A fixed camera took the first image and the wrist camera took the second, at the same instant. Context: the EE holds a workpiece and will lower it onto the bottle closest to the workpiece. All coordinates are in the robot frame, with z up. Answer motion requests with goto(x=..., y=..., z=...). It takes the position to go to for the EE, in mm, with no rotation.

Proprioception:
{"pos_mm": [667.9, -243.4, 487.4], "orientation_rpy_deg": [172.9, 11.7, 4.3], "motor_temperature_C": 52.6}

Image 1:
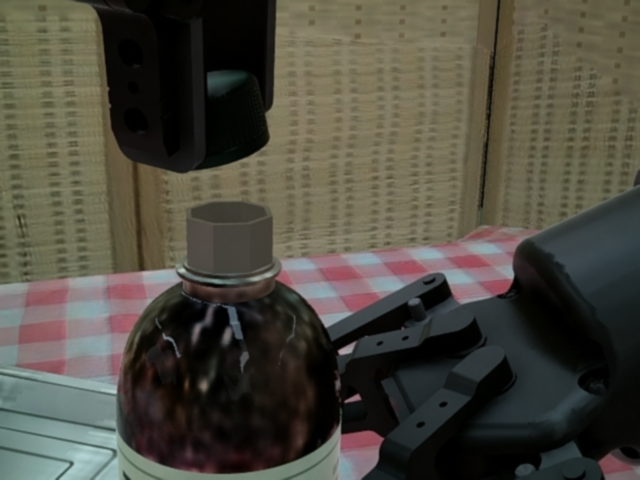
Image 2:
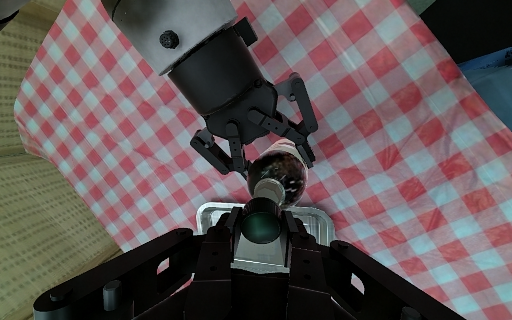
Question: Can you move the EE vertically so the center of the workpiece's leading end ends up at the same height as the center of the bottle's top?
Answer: goto(x=667.9, y=-243.4, z=470.6)
